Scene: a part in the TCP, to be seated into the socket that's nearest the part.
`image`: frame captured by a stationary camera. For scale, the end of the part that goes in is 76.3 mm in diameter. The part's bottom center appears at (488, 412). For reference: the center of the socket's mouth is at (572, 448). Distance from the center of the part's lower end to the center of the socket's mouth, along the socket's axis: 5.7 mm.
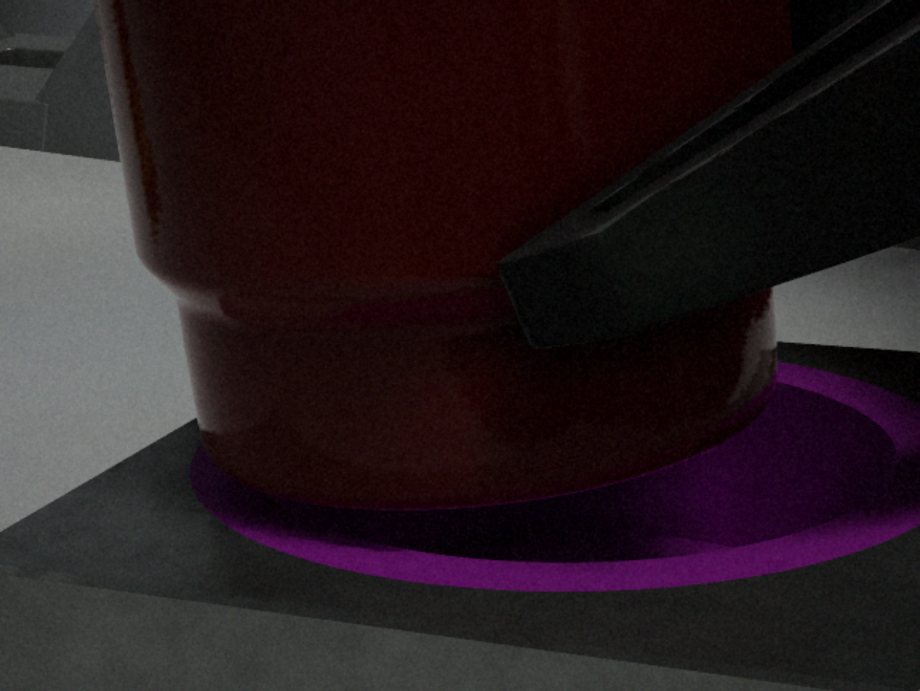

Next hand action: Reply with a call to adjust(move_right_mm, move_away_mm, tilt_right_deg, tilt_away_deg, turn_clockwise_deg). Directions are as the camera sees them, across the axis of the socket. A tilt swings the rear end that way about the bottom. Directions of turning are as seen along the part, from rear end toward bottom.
adjust(10.1, 2.8, 5, 1, 0)
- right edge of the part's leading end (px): (775, 383)
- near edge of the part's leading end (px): (484, 511)
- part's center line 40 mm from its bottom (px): (450, 82)
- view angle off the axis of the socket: 72°
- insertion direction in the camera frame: [0.04, 0.96, 0.29]
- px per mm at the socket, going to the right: 8.2
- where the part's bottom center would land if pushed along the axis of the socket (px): (489, 457)
